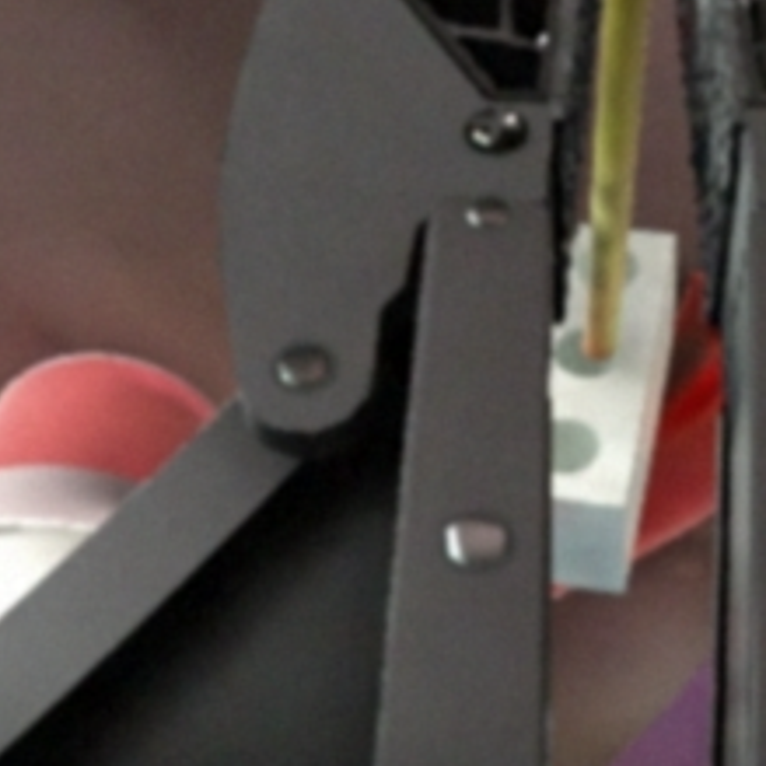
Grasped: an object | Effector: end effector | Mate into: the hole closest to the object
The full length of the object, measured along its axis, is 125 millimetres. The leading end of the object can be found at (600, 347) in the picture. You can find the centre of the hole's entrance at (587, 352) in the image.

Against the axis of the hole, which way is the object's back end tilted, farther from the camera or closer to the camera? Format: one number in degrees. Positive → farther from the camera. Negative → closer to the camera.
-2.1

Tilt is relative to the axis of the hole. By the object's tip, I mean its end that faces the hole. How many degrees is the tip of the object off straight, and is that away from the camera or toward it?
2.1°, away from the camera
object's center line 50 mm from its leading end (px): (617, 153)
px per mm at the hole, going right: 5.8
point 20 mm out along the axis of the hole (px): (585, 280)
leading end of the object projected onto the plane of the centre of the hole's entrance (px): (601, 353)
